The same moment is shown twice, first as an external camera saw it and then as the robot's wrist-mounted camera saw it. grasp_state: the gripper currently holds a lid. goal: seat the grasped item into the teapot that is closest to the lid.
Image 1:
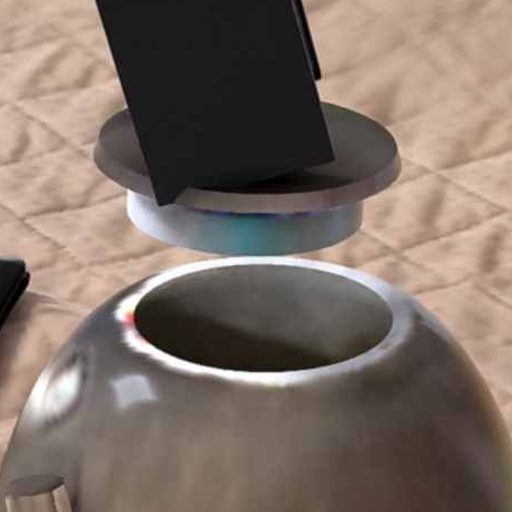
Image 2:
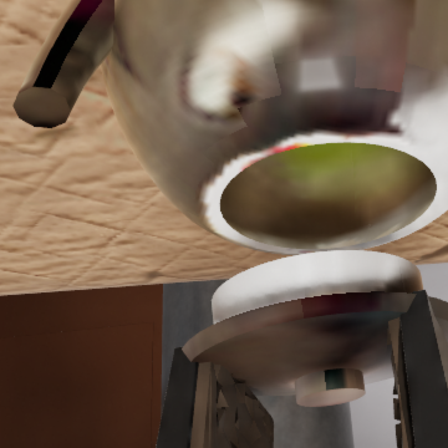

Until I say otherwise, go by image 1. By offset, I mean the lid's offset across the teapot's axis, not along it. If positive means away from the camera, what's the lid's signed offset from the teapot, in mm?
-3.0 mm

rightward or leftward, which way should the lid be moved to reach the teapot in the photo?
rightward

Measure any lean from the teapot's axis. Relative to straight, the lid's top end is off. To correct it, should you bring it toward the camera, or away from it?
toward

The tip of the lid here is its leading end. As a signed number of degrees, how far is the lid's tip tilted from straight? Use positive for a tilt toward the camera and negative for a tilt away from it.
+2°

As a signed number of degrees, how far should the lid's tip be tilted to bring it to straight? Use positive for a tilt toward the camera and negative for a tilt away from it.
-2°

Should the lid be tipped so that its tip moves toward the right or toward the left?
Its tip should move toward the right.
